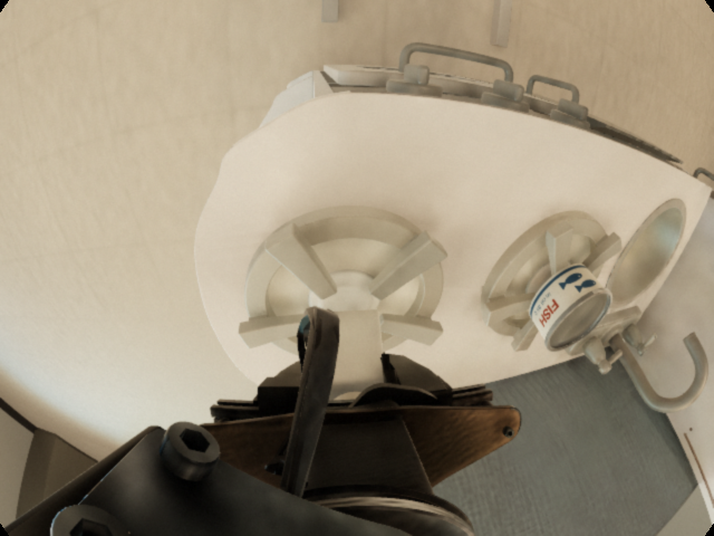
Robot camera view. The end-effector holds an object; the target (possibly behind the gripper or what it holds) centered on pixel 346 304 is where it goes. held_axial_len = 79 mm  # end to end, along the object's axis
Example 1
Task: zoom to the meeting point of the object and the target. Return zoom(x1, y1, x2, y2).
zoom(260, 230, 490, 460)
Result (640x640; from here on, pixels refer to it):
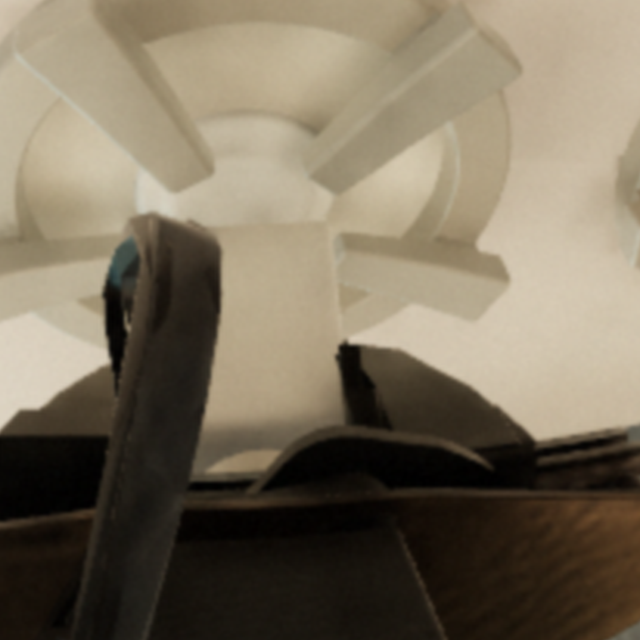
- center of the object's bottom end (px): [246, 298]
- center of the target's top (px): [241, 206]
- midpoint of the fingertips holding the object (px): [256, 414]
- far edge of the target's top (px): [248, 254]
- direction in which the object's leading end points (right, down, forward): [-0.07, -0.31, 0.95]
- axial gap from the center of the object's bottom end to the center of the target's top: 0.0235 m
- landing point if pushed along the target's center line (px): [234, 219]
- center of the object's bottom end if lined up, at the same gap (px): [253, 286]
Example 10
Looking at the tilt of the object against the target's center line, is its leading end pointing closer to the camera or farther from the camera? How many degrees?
22° farther
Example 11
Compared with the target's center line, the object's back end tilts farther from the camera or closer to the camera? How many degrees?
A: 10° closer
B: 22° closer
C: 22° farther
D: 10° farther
B
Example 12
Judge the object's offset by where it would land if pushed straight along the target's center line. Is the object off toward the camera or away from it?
away
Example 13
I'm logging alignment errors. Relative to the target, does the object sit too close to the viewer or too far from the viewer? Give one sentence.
It sits too far from the viewer.
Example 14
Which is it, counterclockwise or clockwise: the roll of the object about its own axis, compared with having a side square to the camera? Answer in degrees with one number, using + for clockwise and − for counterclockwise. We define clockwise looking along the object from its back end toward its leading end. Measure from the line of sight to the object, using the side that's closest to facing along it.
2
